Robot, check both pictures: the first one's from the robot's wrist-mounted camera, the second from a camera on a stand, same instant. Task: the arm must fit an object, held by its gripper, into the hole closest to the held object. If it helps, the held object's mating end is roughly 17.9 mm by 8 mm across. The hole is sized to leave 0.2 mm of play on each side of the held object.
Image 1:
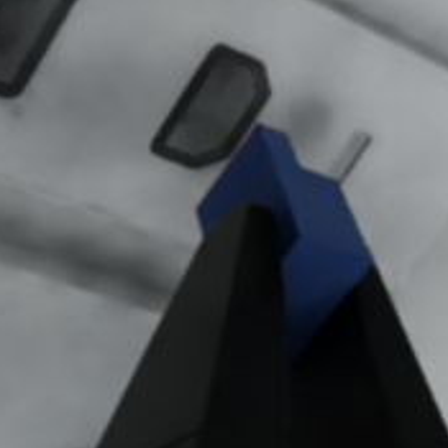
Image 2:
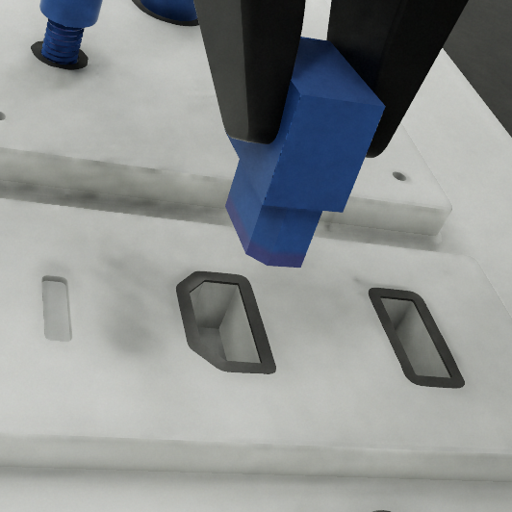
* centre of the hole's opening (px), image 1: (216, 111)
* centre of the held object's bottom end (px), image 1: (247, 173)
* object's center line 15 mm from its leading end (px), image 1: (270, 241)
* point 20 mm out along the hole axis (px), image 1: (245, 176)
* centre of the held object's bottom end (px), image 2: (259, 231)
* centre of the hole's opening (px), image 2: (222, 319)
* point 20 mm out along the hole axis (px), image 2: (262, 227)
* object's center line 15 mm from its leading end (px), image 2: (288, 145)
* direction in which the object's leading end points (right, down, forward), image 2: [-0.23, 0.81, 0.54]
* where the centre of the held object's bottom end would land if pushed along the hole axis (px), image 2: (220, 319)
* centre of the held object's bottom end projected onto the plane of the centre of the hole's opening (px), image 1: (218, 111)
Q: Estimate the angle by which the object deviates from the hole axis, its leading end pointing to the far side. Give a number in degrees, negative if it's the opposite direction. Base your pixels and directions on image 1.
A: -5
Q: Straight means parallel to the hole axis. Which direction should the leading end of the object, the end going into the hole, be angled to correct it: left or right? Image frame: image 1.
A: left
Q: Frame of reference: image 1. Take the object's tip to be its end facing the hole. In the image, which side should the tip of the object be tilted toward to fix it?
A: Left
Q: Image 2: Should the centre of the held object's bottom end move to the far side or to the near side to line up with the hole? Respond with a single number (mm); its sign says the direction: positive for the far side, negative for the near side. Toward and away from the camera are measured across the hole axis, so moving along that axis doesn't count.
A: +0.4
